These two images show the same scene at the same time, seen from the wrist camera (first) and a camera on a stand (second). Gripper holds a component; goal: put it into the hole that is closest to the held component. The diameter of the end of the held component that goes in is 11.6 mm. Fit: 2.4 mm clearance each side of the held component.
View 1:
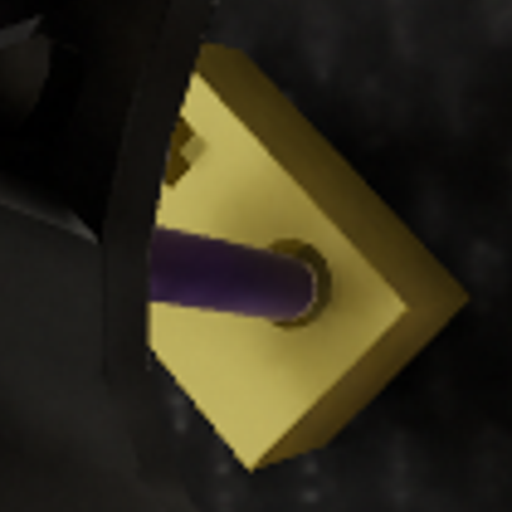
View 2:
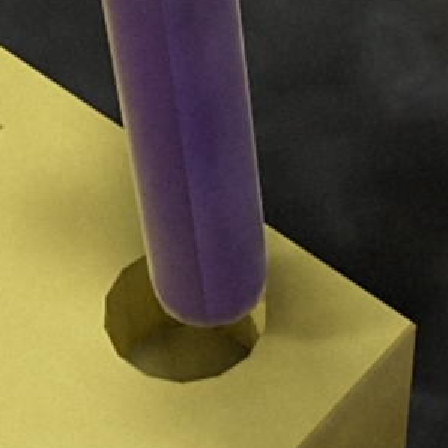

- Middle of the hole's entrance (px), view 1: (290, 283)
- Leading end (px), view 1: (294, 289)
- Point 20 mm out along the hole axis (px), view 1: (234, 289)
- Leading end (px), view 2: (212, 295)
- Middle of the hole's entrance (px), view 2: (184, 312)
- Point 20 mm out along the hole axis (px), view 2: (177, 198)
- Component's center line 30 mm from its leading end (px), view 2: (183, 80)
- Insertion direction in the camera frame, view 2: [0.03, 0.50, 0.86]
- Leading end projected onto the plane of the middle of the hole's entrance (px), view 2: (213, 315)
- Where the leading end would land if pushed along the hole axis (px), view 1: (304, 288)

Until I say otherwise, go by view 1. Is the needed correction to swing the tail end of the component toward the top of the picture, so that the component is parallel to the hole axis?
No

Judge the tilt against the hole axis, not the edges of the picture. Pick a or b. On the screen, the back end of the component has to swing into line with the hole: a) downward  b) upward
a

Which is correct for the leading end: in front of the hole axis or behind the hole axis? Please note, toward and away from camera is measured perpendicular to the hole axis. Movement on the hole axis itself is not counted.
In front

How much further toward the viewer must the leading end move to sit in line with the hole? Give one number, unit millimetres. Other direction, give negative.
-2.7

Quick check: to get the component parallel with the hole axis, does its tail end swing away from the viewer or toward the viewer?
Toward

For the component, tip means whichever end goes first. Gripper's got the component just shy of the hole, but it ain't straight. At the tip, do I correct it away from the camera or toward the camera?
Away

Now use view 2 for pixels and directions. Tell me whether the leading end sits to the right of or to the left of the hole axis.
Right

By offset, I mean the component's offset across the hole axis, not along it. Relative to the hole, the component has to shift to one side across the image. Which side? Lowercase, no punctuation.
left

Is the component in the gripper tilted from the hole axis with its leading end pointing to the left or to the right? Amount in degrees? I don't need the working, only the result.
Right, 3°

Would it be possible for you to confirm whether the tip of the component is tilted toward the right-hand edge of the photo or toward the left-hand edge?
It is tilted toward the right-hand edge.
